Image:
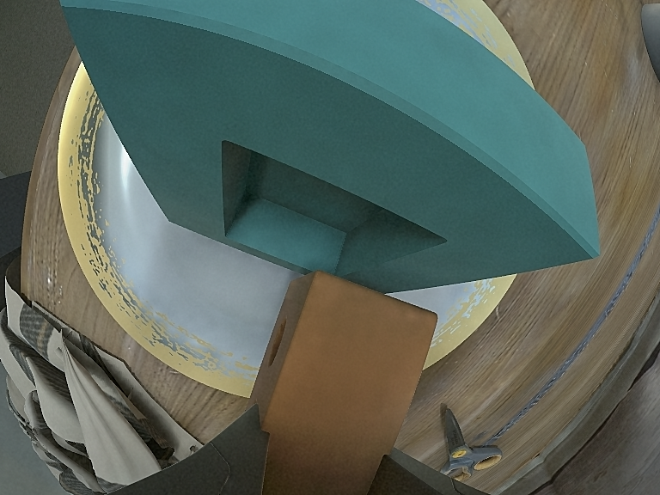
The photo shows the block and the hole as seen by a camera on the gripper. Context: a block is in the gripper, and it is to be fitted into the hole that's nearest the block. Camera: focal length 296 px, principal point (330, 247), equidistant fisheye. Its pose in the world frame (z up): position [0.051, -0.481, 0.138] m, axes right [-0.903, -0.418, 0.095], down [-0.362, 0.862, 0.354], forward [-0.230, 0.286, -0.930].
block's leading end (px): (349, 293)
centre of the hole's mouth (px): (299, 238)
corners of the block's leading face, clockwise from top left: (290, 279), (317, 267), (441, 313), (366, 307)
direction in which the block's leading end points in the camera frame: [0.32, -0.92, 0.23]
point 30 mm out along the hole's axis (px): (257, 364)
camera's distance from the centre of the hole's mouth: 6.8 cm
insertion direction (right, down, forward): [0.29, -0.91, 0.30]
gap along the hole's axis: 4.1 mm
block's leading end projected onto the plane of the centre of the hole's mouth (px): (353, 281)
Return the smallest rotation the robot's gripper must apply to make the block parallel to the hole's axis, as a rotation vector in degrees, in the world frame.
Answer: [4, 0, 1]
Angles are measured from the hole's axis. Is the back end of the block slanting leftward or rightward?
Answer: It slants leftward.
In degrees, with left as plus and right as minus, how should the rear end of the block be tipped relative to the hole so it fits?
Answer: -2°
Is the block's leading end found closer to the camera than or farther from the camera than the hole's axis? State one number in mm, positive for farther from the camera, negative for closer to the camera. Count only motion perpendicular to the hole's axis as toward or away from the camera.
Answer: 28.1
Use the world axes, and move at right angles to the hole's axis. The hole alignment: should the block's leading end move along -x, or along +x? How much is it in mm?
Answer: 24.0 mm +x
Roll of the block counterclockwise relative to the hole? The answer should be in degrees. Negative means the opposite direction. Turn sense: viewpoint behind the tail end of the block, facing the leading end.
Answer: 4
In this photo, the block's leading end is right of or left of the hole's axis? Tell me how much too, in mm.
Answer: 17.2 mm right
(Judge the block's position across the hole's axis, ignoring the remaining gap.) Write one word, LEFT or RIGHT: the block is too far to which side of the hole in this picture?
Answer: RIGHT
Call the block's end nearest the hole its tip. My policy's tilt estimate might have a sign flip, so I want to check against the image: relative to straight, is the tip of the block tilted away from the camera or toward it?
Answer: The tip is tilted toward the camera.
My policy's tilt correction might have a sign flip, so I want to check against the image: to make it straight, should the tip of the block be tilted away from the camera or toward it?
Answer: The tip should be tilted away from the camera.
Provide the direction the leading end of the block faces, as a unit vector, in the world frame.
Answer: [-0.01, -0.86, -0.51]
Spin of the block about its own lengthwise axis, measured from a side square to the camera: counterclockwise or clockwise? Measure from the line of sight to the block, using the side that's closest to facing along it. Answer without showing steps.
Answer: clockwise
